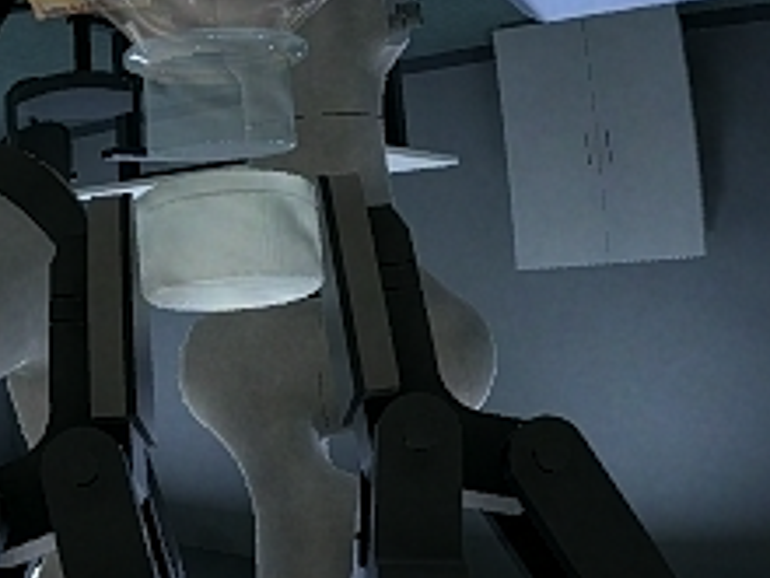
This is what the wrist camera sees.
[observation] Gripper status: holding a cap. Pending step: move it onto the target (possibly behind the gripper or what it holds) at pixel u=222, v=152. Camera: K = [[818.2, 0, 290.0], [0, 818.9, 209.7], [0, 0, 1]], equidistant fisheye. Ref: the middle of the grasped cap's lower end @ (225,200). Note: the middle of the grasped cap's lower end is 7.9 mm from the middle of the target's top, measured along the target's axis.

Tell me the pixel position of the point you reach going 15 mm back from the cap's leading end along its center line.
(232,287)
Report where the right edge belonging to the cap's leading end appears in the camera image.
(316,192)
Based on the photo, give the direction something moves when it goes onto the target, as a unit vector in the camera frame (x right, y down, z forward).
[-0.08, -1.00, 0.04]
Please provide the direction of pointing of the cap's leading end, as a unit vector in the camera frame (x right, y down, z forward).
[-0.10, -0.96, 0.27]
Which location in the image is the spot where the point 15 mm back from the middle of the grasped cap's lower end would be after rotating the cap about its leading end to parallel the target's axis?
(232,289)
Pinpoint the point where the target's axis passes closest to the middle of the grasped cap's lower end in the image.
(225,199)
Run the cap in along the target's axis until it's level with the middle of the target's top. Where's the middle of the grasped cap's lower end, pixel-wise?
(221,153)
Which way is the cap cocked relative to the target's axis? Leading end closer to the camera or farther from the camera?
farther
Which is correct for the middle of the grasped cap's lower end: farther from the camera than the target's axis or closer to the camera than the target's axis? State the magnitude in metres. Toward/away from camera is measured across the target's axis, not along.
Unclear from this view: somewhere between 0.015 m closer and 0.006 m farther. I'd look again from closer, or from another side.
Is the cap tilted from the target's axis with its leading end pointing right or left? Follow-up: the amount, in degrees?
0°
